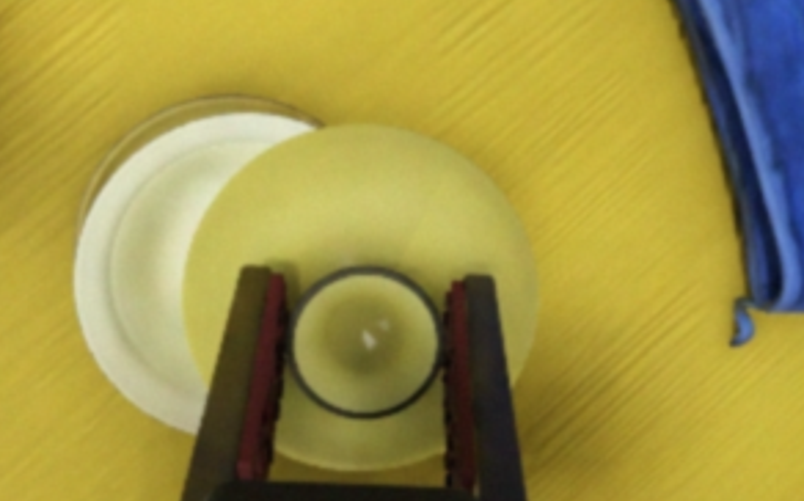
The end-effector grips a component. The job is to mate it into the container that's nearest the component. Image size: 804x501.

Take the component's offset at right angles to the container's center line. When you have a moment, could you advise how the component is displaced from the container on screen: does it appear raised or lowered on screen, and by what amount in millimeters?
Raised, 6.4 mm
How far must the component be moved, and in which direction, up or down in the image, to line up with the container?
6.4 mm down
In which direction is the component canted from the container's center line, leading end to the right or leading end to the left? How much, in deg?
right, 11.8°
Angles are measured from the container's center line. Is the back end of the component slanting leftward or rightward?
It slants leftward.
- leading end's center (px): (362,303)
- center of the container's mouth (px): (252,282)
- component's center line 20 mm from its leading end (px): (364,328)
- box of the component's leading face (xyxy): [183, 123, 537, 468]
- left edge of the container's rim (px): (80,292)
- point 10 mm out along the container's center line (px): (256,291)
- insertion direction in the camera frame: [-0.25, -0.21, 0.94]
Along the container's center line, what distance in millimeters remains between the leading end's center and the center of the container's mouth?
Can't tell exactly from nearly end-on: roughly 38 to 61 mm. A side view would settle it.
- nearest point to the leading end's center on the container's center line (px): (277,338)
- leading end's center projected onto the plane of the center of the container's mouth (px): (319,256)
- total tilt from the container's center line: 11.8°
